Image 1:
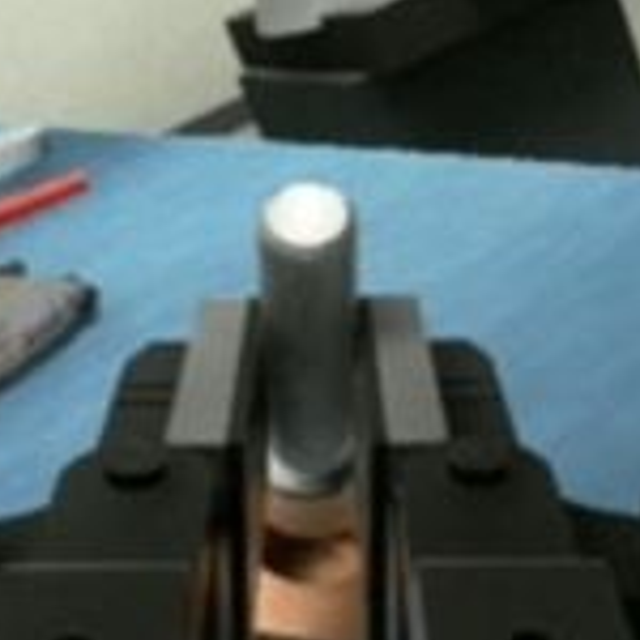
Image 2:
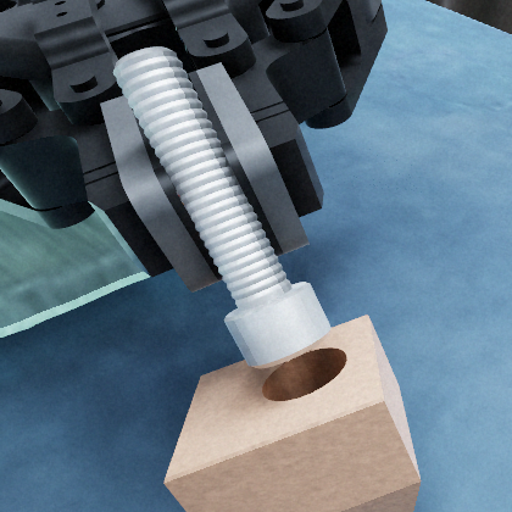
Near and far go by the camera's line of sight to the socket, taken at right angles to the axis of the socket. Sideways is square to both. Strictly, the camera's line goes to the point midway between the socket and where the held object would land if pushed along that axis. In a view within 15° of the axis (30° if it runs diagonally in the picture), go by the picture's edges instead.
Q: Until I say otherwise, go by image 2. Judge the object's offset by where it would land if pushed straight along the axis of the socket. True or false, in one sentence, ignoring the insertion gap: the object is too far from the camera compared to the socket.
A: False, it is not too far from the camera.
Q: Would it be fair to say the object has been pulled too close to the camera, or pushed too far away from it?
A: pulled
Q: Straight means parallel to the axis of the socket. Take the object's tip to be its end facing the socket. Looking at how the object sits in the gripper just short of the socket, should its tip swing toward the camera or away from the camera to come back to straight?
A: Its tip should swing 12° away from the camera.
